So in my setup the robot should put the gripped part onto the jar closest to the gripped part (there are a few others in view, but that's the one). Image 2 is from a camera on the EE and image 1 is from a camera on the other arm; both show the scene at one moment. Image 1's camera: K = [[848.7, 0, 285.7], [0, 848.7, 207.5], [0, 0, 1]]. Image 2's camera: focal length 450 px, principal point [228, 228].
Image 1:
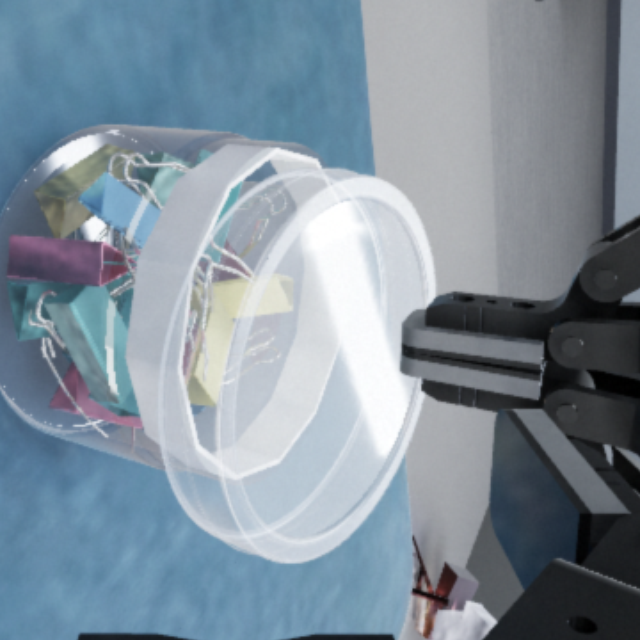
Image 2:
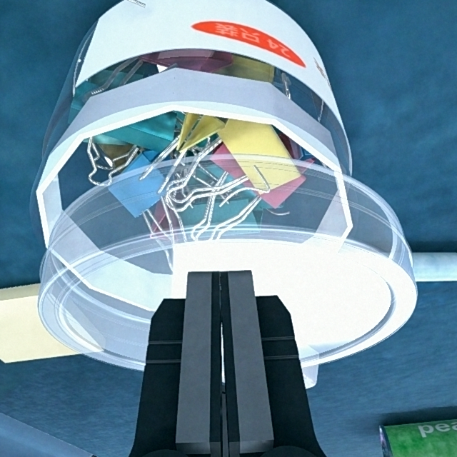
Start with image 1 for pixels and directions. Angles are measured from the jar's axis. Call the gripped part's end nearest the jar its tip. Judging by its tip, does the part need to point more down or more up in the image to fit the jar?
down
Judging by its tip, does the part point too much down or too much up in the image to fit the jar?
up
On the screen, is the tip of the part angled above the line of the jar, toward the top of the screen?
Yes
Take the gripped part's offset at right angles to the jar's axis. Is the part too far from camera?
No
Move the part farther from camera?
Yes
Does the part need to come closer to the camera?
No.
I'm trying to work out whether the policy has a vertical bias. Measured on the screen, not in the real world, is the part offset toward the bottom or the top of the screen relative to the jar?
Bottom
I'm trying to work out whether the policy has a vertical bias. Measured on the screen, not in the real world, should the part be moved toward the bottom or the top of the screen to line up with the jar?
Top
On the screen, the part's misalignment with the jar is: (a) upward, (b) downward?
(b) downward
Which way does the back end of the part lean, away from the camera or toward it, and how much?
Toward the camera, 7 degrees.
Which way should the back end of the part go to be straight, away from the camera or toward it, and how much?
Away from the camera, 7 degrees.
